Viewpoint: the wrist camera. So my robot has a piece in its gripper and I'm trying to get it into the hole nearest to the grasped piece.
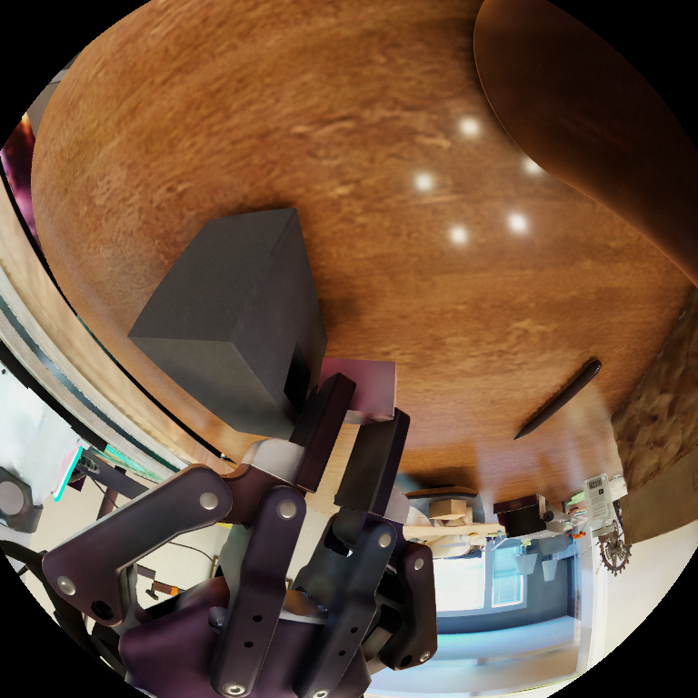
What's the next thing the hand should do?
Roll the piece 6° clockwise, as seen from its rear end. Shift the piece 3.0 mm toward the top of the picture and 7.8 mm to the near side. Then push it straight in.
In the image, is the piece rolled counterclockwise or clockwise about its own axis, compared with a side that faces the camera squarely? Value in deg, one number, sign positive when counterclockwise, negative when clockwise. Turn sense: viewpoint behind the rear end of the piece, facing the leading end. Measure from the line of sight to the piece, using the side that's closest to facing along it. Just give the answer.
-19
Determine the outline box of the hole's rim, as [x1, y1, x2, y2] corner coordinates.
[283, 339, 310, 418]
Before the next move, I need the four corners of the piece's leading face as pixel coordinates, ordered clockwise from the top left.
[322, 357], [333, 381], [328, 421], [315, 405]
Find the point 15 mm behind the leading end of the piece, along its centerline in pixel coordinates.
[364, 394]
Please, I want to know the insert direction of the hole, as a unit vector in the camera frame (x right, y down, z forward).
[-0.99, -0.05, 0.14]
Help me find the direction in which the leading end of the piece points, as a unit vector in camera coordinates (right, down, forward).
[-0.99, -0.04, 0.16]
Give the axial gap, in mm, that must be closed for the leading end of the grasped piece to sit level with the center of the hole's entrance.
8.3 mm
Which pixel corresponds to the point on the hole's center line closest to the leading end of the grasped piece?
[321, 383]
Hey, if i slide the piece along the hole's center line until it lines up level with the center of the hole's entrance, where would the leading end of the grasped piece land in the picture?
[304, 390]
